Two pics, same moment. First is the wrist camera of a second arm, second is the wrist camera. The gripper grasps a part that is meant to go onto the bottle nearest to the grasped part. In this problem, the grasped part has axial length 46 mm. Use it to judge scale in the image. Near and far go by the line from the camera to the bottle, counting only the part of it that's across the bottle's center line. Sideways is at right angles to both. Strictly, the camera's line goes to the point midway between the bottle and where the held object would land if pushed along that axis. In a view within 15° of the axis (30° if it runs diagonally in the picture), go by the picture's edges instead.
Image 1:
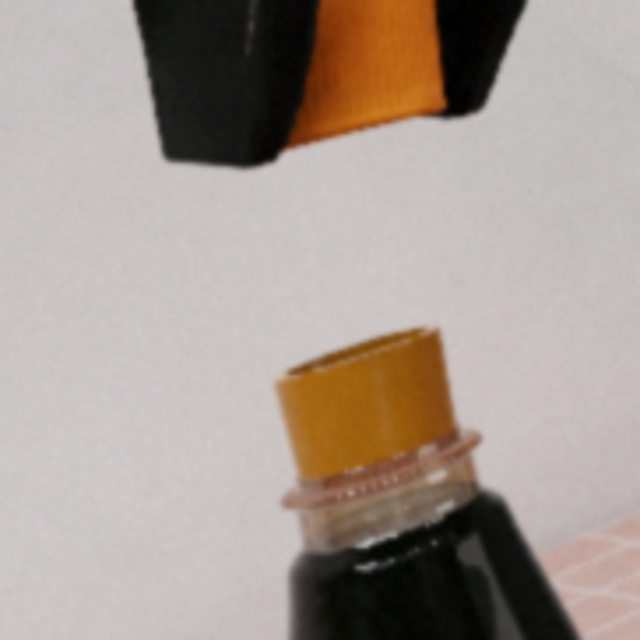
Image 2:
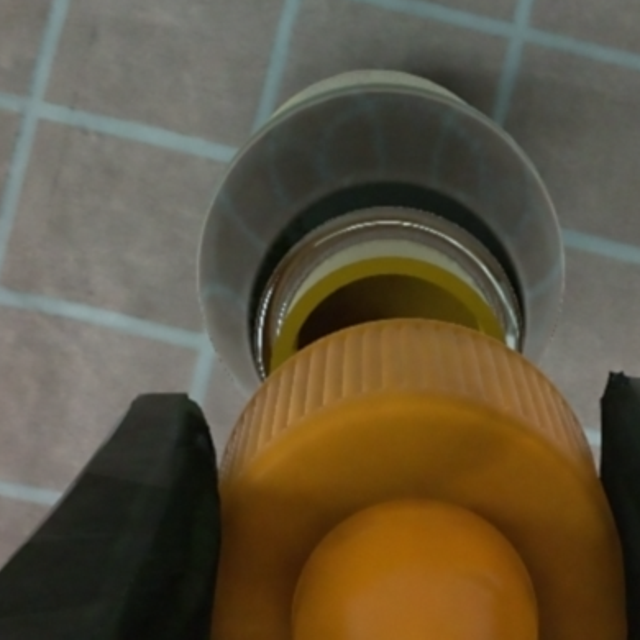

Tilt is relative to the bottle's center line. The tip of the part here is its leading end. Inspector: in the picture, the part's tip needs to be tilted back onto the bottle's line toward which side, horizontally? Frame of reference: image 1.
Right

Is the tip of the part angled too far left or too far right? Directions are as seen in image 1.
Too far left

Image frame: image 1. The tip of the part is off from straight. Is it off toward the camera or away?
away

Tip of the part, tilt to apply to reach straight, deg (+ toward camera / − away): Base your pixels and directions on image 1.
2°

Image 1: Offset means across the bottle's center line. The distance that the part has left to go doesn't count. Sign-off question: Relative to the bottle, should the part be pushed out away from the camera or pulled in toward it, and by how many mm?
Out away from the camera, 1.5 mm

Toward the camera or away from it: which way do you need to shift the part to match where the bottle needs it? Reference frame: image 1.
Away
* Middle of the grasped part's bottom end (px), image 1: [334, 136]
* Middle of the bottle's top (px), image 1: [355, 351]
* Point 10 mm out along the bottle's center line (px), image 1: [343, 287]
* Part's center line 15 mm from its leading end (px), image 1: [326, 37]
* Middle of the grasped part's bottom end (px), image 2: [407, 506]
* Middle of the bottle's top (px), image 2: [390, 377]
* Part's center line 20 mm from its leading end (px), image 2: [417, 621]
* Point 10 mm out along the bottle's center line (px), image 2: [393, 402]
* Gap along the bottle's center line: 32.6 mm
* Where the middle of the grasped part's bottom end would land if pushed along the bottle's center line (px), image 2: [396, 401]
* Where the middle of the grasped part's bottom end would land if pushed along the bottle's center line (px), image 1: [369, 347]
